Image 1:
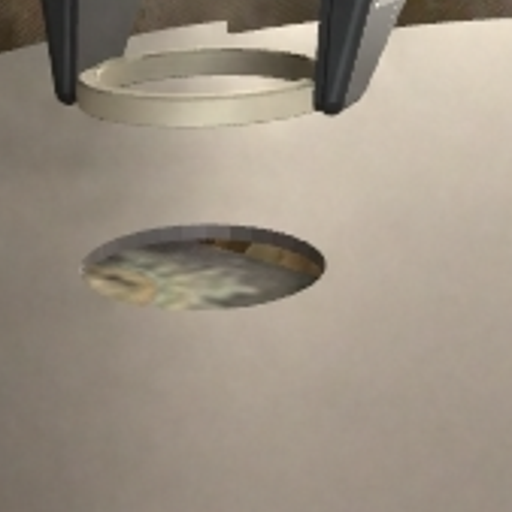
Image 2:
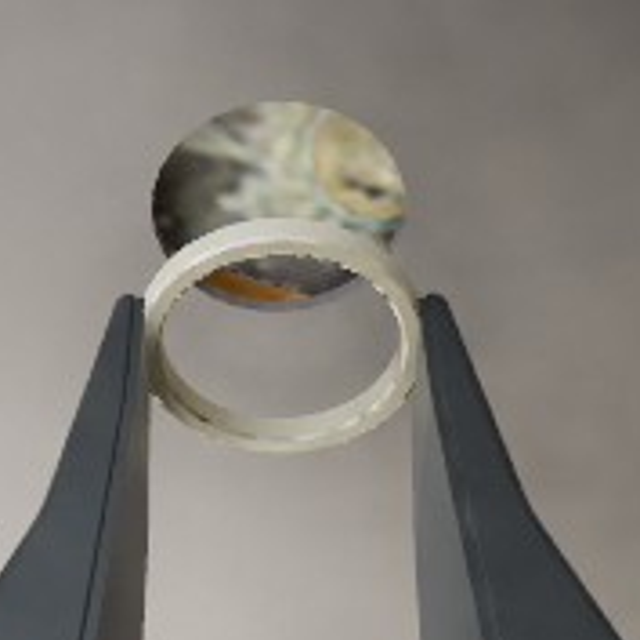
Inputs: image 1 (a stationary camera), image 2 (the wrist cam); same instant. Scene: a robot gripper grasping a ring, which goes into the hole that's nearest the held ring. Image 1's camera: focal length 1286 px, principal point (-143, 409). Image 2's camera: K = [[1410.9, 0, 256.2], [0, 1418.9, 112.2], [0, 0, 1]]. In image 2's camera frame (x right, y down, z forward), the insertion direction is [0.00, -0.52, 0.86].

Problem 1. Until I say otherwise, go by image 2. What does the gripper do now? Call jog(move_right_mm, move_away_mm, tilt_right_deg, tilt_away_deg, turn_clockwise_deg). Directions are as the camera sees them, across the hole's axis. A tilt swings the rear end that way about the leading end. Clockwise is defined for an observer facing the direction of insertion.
jog(0.2, -0.3, 0, -2, 0)
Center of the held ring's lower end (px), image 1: (203, 97)
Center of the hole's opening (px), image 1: (200, 264)
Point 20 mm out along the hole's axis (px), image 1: (201, 110)
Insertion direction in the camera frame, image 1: [0.11, 0.89, 0.45]
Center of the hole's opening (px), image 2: (278, 211)
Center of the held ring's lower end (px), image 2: (280, 330)
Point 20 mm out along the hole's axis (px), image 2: (282, 319)
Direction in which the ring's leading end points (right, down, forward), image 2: [0.00, -0.55, 0.84]
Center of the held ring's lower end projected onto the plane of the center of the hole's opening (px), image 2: (277, 213)
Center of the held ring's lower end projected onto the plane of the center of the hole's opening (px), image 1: (202, 263)
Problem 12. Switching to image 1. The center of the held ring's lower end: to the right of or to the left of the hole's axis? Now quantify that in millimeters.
0.2 mm right
